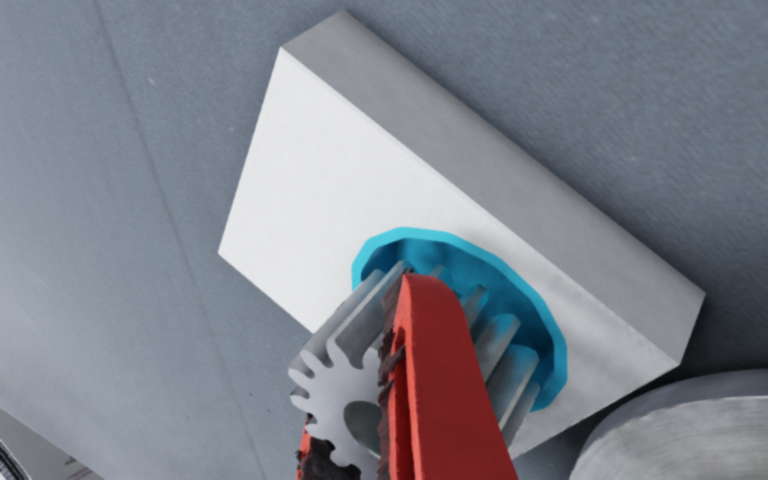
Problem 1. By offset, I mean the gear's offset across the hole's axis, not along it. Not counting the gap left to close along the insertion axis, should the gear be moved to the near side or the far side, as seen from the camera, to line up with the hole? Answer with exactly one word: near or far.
near
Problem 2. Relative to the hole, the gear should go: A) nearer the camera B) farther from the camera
A
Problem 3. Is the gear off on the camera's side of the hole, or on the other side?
the other side
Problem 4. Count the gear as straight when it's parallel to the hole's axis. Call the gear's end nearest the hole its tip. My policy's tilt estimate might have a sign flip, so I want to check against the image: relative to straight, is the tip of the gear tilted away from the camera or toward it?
The tip is tilted away from the camera.
